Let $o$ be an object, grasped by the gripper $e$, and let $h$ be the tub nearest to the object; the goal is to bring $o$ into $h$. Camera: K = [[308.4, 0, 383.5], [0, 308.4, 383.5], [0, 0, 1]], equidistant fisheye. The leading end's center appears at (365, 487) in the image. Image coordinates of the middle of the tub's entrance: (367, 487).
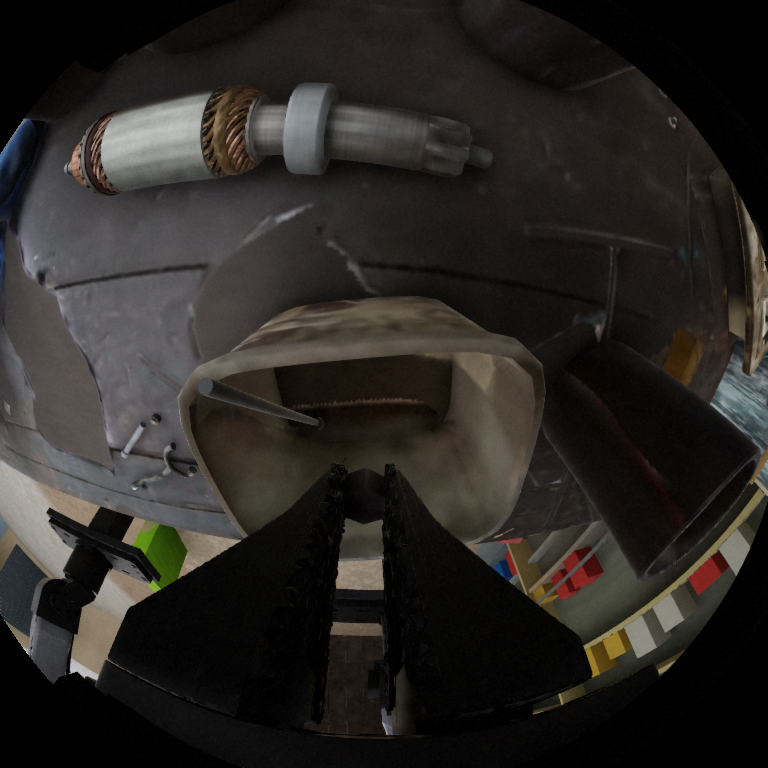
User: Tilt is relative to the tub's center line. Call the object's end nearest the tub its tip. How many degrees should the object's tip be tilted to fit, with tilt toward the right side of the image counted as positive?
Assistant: -4°

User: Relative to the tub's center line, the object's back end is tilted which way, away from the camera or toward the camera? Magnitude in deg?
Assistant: toward, 1°

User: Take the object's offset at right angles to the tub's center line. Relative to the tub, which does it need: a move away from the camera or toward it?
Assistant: away

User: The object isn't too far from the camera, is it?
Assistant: No, it isn't.

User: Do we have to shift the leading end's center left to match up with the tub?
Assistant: no

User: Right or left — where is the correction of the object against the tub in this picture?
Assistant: Right
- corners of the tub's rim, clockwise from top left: (170, 378), (546, 345), (496, 538), (261, 556)
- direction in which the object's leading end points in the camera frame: [0.00, -0.46, 0.89]
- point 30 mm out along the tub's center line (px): (370, 565)
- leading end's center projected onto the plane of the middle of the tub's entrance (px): (364, 485)
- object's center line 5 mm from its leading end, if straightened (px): (365, 498)
